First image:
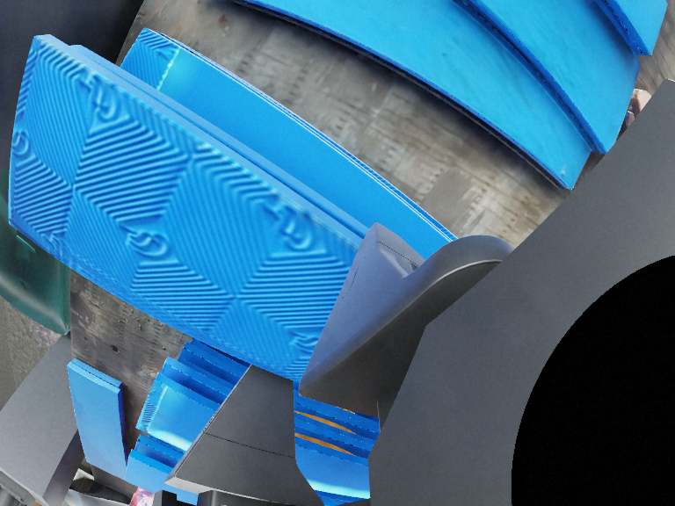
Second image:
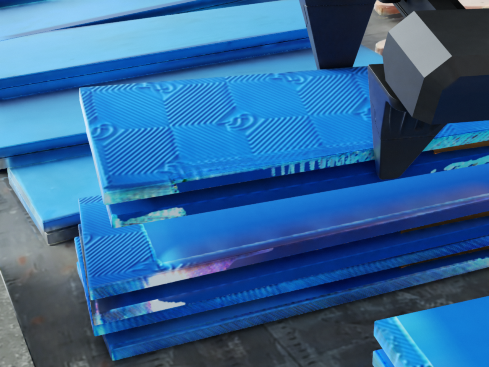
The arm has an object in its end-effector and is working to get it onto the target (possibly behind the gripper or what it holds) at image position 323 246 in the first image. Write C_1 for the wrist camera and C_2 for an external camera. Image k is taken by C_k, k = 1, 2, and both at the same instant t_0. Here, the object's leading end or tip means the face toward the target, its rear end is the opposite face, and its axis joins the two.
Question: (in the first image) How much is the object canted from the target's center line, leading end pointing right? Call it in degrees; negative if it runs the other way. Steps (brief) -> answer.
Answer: Leading end at (337, 303)
10 mm back along its center line: (336, 320)
If it were straight, that would be at (338, 317)
The difference has a component of 1.3 px left
At about 2.52 px/mm, that's 1.3 / 2.52 = 0.5 mm
Its rear end leans asin(0.5 / 10) = 3° that way, so its leading end points right
So: +3
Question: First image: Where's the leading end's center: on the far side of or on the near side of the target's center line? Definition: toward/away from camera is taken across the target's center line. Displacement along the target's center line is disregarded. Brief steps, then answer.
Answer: The first image: leading end at (337, 303), target at (323, 246)
The second image: leading end at (376, 144), target at (348, 196)
Let g be the gap along the axis, d the offset away from the first image's camera, and s the offset to the right in the first image
s ≈ 5.6 mm
In the first image it looks 23.8 mm out along the axis: 0.4 g + 0.91 d - 0.04 s = 23.8
In the second image it looks 27.0 mm out along the axis: 0.85 g - 0.26 d + 0.45 s = 27.0
Solving: g = 32.5 mm, d = 12.1 mm
So: far side
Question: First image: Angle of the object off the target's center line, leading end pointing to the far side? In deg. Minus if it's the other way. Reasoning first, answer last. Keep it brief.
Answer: If it were straight, the object would be seen about 34° from end-on
It's seen about 43° from end-on
Its rear end leans 43 - 34 = 9° to the far side, so its leading end points to the near side
So: -9
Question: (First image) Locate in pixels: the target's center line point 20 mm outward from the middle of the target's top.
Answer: (323, 265)
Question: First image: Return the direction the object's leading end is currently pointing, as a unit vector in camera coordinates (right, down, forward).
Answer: [0.02, -0.56, 0.83]
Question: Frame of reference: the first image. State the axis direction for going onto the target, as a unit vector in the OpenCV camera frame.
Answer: [-0.03, -0.42, 0.91]
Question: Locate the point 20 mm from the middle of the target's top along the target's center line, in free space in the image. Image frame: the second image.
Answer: (350, 163)
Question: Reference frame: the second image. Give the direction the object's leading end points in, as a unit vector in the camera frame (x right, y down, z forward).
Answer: [-0.08, 0.78, 0.63]
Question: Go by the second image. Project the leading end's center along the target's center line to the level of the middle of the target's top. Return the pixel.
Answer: (373, 198)
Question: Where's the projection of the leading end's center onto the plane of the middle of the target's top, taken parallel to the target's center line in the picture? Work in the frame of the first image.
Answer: (335, 268)
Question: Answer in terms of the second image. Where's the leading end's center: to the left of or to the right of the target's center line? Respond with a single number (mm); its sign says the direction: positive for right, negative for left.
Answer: +13.2
